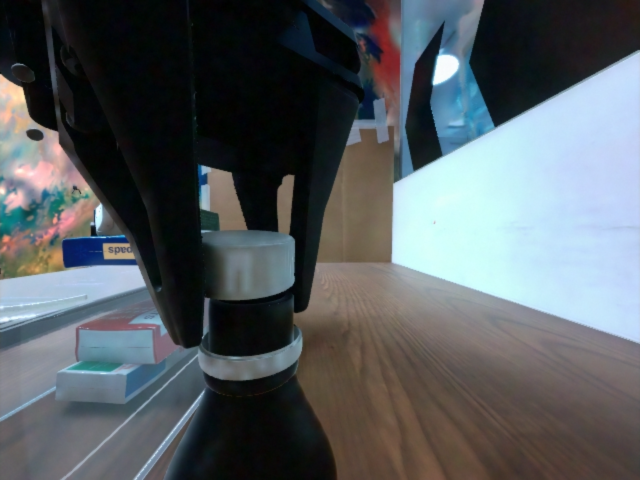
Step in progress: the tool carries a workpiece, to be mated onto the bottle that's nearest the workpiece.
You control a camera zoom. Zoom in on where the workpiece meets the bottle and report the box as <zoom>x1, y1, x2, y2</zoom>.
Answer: <zoom>150, 160, 320, 330</zoom>
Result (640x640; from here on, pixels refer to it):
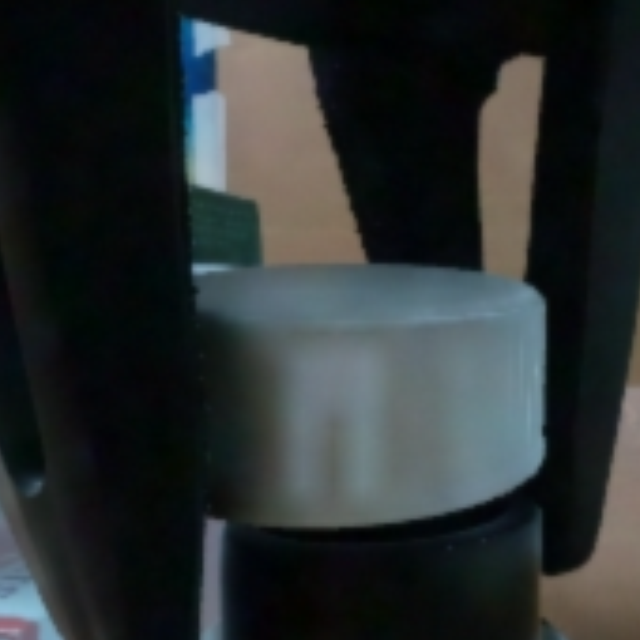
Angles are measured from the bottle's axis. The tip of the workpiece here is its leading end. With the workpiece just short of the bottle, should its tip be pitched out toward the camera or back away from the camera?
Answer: Out toward the camera
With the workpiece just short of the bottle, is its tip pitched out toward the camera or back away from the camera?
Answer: Back away from the camera
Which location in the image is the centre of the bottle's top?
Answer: (386, 508)
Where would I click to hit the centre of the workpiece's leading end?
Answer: (354, 453)
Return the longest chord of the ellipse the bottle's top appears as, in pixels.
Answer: 323 px
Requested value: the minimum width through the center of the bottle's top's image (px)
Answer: 76 px
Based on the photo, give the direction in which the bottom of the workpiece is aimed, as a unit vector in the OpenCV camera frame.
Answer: [-0.05, 0.99, 0.16]
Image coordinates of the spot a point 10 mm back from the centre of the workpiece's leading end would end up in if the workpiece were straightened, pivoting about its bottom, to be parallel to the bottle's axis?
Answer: (354, 330)
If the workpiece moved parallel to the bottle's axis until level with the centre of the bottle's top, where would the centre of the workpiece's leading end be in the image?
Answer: (355, 507)
